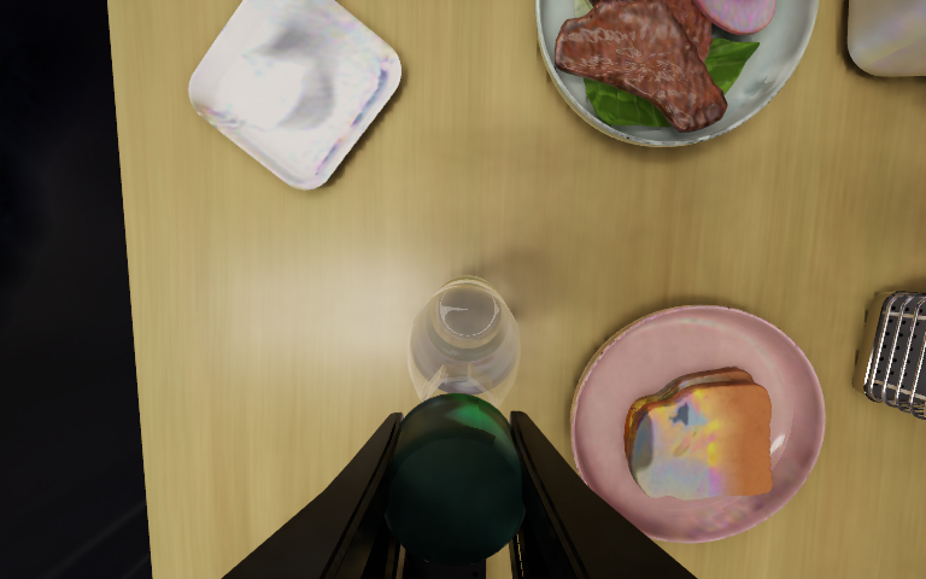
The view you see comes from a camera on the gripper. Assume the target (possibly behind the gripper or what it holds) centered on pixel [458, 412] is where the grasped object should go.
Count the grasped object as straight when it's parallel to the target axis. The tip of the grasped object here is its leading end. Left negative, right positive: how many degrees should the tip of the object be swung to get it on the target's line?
4°
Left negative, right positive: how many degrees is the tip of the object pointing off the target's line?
-4°
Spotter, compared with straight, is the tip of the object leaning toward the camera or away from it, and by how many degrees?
Away from the camera, 2°
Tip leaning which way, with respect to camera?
Away from the camera.
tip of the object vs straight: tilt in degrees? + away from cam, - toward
+2°
